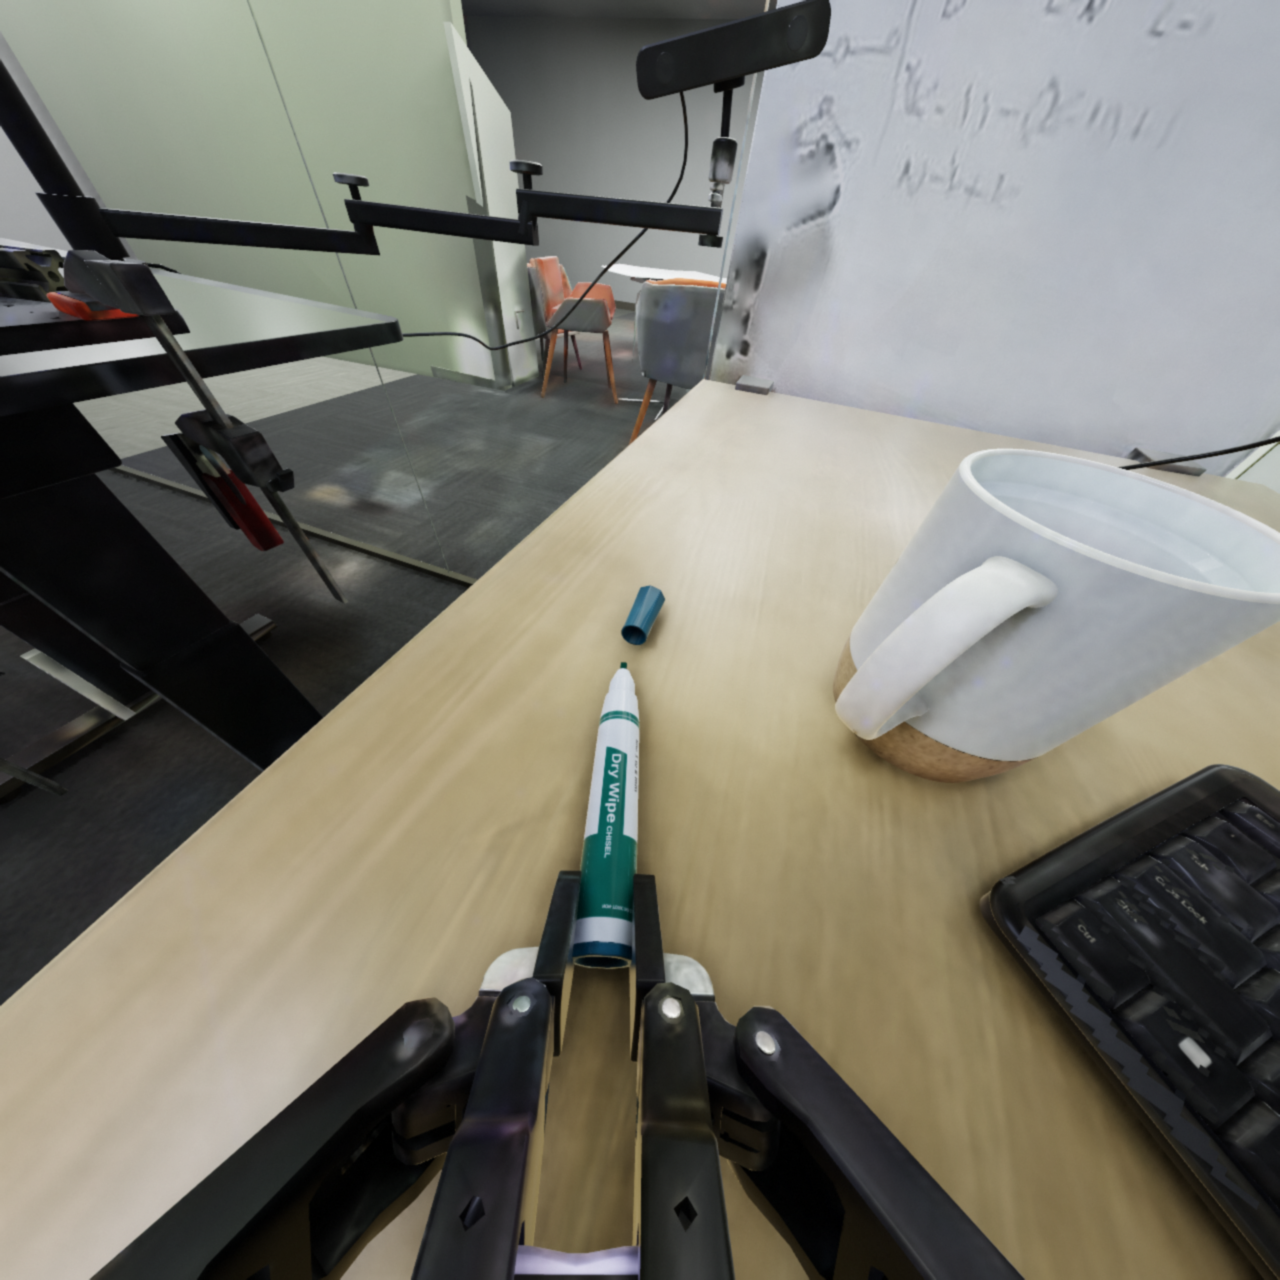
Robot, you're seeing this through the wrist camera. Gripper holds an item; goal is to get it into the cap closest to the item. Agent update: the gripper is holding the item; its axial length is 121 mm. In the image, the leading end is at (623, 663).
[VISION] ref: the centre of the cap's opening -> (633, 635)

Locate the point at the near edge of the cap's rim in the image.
(637, 627)
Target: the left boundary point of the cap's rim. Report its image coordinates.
(622, 630)
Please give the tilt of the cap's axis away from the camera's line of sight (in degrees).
46
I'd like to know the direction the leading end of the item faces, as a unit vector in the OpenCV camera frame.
[0.02, -0.67, 0.74]
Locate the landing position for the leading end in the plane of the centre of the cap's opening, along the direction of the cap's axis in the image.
(634, 640)
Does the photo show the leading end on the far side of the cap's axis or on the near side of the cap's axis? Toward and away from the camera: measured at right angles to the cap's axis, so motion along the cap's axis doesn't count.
Far side
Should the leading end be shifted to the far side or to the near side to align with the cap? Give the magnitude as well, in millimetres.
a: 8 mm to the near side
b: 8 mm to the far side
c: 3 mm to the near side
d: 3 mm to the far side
c
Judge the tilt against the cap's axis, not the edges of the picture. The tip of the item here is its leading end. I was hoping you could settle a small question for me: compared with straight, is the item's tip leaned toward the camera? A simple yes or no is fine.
No
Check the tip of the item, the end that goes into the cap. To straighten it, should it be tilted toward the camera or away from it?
Toward the camera
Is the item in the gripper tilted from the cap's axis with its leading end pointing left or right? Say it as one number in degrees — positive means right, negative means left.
-14
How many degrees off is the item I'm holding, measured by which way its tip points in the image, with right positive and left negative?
-14°
